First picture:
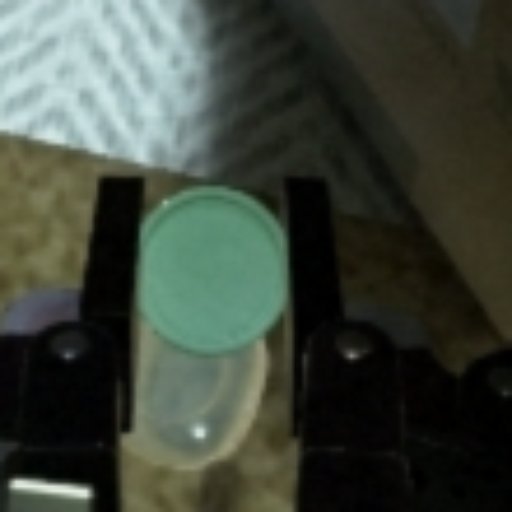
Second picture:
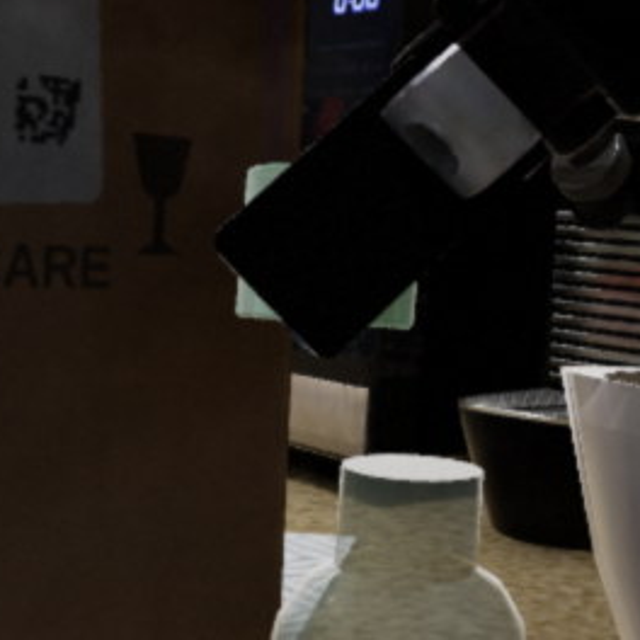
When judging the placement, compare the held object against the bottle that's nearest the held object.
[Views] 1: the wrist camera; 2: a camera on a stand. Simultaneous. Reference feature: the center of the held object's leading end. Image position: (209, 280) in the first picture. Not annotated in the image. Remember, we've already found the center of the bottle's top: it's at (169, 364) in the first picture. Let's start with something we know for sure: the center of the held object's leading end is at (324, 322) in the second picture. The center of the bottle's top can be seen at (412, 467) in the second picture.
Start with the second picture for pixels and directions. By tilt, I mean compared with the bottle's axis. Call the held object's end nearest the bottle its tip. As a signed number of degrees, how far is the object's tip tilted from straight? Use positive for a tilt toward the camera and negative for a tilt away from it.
+4°
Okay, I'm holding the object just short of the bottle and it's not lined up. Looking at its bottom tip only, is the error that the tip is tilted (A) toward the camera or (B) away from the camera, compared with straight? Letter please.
A
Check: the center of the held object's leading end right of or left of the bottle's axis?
Left
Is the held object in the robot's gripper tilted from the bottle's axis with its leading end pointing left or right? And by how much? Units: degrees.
1° left
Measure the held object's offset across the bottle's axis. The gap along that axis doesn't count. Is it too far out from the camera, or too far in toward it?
Too far out from the camera, 7 mm.
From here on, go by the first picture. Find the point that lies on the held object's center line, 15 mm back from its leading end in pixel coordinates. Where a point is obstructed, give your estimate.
(210, 272)
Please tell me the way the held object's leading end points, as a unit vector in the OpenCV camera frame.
[0.01, 0.35, 0.94]
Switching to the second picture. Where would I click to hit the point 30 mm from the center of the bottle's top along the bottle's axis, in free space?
(428, 243)
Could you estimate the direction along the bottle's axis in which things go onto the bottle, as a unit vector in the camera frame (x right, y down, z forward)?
[-0.07, 1.00, -0.03]
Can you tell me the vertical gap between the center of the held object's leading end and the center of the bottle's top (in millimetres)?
18
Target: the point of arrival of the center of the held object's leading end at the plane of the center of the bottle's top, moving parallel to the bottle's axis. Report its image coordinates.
(315, 453)
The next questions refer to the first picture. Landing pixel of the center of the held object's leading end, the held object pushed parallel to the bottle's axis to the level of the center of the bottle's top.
(216, 292)
